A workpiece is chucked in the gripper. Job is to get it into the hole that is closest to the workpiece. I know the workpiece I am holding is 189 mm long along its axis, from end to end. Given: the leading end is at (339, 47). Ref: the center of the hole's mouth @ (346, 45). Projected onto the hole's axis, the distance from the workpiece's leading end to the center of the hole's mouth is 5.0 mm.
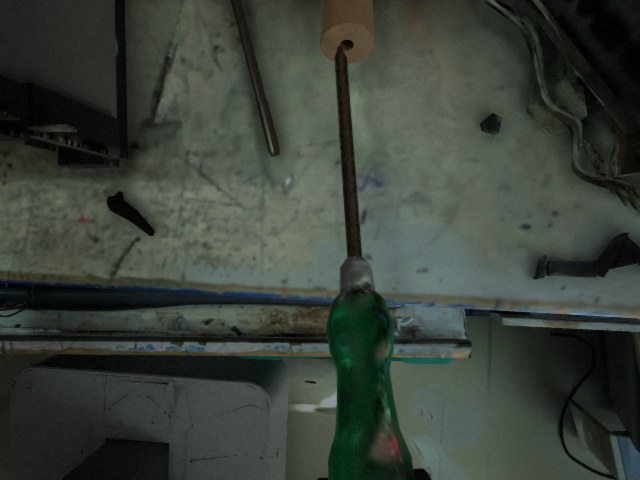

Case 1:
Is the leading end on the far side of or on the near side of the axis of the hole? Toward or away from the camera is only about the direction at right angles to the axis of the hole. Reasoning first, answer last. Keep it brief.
Leading end at (339, 47), hole at (346, 45)
Gap along the axis ≈ 5.0 mm
Pushed straight in, it lands at (339, 37)
Its miss has a component of 8.1 px to the near side
Scale that way ≈ 1.85 px/mm
Offset = 8.1 / 1.85 = 4.4 mm
Final answer: Near side

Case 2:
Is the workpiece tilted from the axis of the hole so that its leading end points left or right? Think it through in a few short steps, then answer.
Leading end at (339, 47)
50 mm back along its center line: (347, 155)
If it were straight, that would be at (339, 156)
The difference has a component of 8.2 px right
At about 2.79 px/mm, that's 8.2 / 2.79 = 2.9 mm
Its back end leans asin(2.9 / 50) = 3° that way, so its leading end points left
Final answer: Left

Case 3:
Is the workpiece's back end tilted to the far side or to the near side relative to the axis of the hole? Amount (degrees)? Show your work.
If it were straight, the workpiece would be seen about 47° from end-on
It's seen about 46° from end-on
Its back end leans 47 - 46 = 1° to the near side, so its leading end points to the far side
Final answer: 1° to the near side

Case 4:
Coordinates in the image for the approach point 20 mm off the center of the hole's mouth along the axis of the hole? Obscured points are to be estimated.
(346, 84)

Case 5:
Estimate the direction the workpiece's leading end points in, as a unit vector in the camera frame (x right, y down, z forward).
[-0.04, -0.93, 0.38]

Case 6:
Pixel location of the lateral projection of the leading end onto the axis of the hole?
(346, 54)
